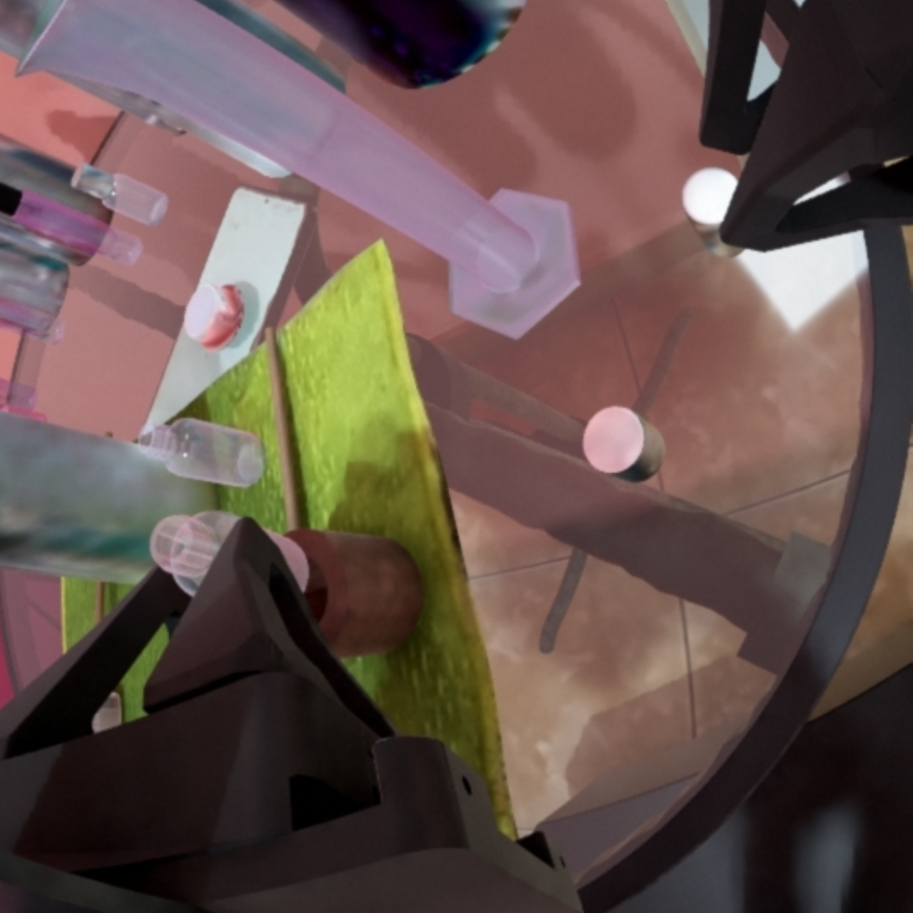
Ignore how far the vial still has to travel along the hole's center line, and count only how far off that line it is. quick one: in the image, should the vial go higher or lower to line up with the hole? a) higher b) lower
b

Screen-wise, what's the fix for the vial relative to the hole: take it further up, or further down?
Take it further down on the screen.

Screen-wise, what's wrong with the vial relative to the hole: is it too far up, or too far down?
It's too far up on the screen.

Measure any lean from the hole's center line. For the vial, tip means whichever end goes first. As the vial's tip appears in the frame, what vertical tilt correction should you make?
Tip tilted up

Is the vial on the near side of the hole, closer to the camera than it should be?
No

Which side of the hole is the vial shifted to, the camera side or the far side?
The far side, 2.7 mm.

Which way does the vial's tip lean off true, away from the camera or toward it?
Away

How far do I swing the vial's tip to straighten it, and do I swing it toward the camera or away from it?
20°, toward the camera

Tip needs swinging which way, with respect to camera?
Toward the camera.
